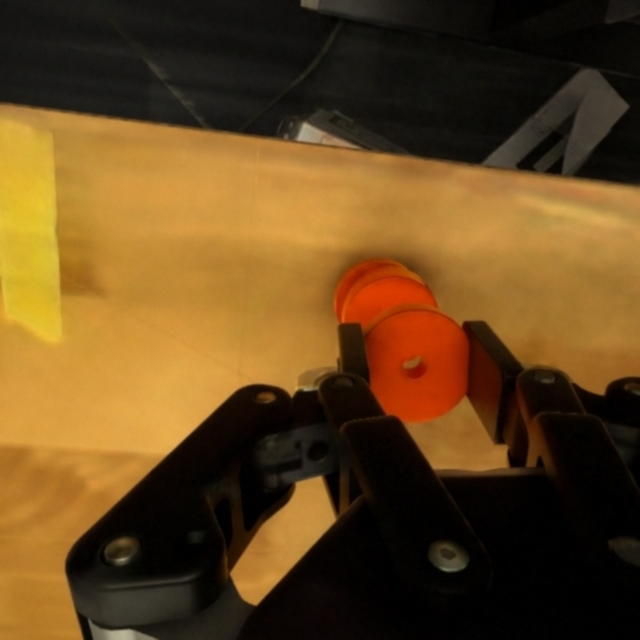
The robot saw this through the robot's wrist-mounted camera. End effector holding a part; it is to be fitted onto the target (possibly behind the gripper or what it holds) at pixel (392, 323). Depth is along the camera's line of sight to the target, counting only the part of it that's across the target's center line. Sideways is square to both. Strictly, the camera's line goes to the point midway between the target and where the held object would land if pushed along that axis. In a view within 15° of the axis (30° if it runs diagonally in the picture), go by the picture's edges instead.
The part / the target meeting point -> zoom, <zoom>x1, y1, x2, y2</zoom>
<zoom>280, 240, 510, 470</zoom>
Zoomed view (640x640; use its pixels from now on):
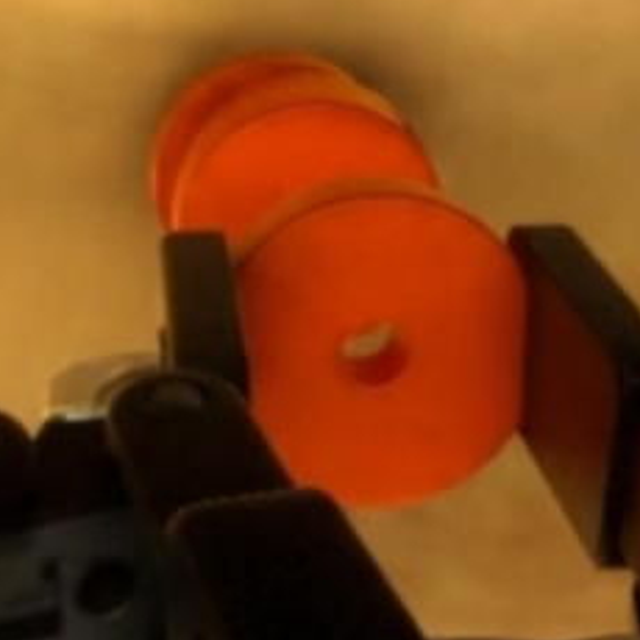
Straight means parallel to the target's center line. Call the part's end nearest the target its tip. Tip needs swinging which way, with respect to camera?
Toward the camera.
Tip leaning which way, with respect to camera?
Away from the camera.
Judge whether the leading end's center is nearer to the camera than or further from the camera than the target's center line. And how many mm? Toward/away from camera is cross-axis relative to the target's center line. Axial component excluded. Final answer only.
1 mm nearer
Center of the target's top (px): (312, 231)
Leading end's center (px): (361, 328)
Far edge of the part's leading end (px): (429, 457)
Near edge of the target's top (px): (253, 118)
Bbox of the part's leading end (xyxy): [203, 173, 519, 475]
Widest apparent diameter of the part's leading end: 318 px
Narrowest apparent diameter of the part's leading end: 297 px
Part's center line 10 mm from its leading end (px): (376, 355)
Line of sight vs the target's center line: 24 degrees
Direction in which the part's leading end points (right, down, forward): [0.00, -0.24, 0.97]
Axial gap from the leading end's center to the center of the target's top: 32 mm
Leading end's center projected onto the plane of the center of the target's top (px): (310, 229)
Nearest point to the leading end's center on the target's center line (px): (364, 331)
